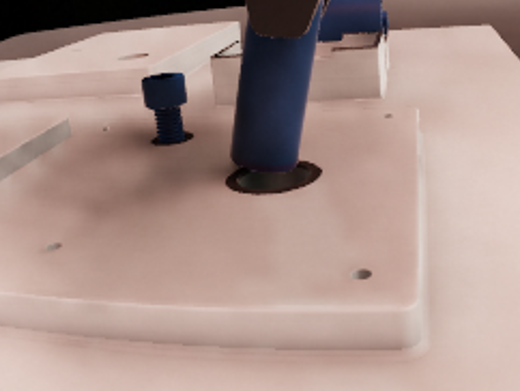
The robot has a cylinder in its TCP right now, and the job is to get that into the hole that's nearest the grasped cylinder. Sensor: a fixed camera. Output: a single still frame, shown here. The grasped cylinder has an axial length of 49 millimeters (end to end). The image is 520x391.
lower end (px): x=263, y=160
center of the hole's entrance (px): x=274, y=175
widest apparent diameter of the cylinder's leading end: 68 px
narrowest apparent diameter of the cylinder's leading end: 26 px
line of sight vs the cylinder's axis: 67.5°
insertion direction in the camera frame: [0.08, 0.97, 0.23]
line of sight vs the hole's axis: 69.7°
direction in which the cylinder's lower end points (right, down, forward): [-0.17, 0.95, 0.26]
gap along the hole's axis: 2.5 mm
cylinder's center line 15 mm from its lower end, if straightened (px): x=255, y=98
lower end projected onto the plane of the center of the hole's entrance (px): x=264, y=170

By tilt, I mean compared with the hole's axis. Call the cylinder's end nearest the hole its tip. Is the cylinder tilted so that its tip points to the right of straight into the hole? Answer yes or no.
no

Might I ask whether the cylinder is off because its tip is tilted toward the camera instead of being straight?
No

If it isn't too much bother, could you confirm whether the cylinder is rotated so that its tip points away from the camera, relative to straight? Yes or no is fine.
Yes

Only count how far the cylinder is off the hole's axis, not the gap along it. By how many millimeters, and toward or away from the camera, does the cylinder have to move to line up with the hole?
4.3 mm toward the camera.

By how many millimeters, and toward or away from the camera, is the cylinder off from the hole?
4.3 mm away from the camera.
